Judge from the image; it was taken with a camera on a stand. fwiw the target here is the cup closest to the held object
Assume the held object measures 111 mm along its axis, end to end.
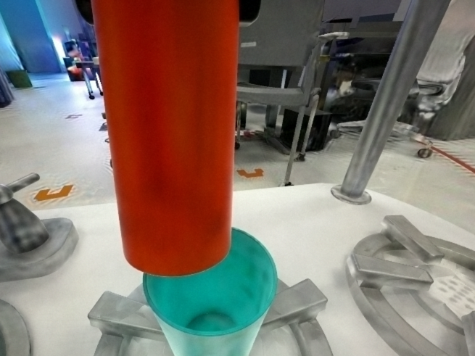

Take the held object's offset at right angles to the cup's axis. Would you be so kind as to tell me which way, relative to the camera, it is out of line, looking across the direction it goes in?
Away from the camera
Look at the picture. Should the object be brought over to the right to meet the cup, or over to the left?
right
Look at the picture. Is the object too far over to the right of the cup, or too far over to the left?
left
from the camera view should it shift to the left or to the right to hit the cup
to the right
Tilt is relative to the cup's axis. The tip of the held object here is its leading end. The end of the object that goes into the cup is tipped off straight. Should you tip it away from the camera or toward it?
away
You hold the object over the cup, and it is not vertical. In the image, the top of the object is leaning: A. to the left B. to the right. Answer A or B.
B
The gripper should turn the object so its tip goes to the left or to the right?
So the tip goes to the right.
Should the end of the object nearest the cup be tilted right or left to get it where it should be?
right
